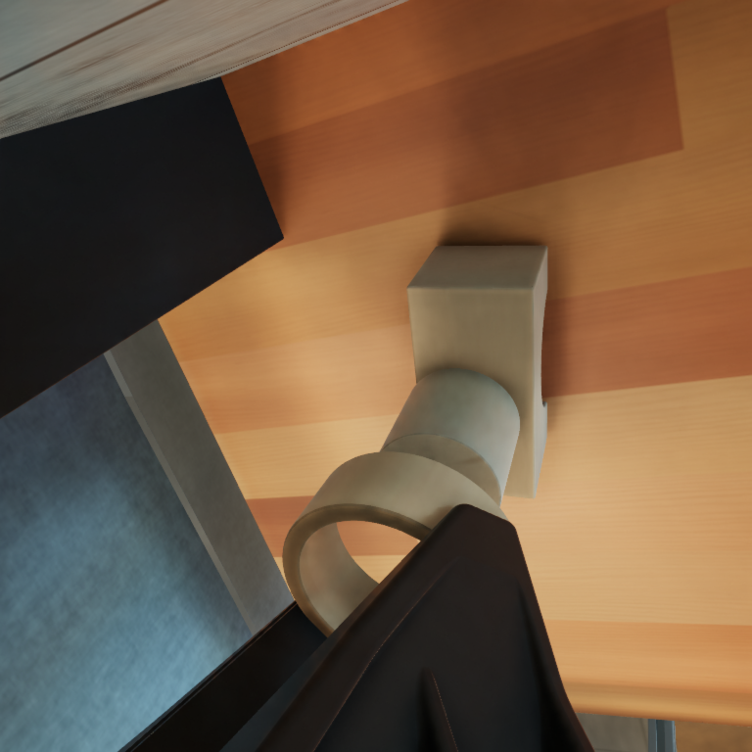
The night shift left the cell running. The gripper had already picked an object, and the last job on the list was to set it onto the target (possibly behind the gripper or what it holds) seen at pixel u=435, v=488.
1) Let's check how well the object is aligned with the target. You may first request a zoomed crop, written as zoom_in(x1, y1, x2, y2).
zoom_in(230, 320, 630, 720)
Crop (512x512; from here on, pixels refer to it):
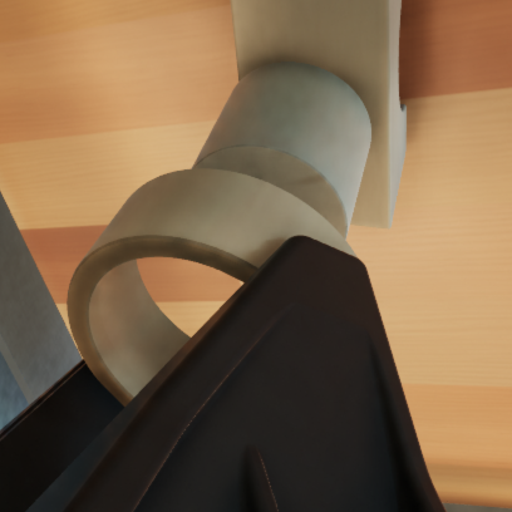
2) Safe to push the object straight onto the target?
No. Swing the object's back end 5 degrees right, pivoting on its leading end. Shift the object 5.7 mm away from the camera. Then slide it straight on.
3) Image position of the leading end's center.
(237, 281)
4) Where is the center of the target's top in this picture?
(262, 215)
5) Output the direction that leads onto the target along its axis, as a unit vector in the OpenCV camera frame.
[0.31, -0.50, 0.81]
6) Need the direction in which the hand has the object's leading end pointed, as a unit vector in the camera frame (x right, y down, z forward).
[0.39, -0.48, 0.79]
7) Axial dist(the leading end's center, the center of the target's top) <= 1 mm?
No
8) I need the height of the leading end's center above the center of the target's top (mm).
21.6 mm
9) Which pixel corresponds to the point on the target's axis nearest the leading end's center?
(227, 306)
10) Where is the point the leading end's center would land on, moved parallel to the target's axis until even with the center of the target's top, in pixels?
(272, 191)
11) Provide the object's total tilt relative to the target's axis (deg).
5 degrees
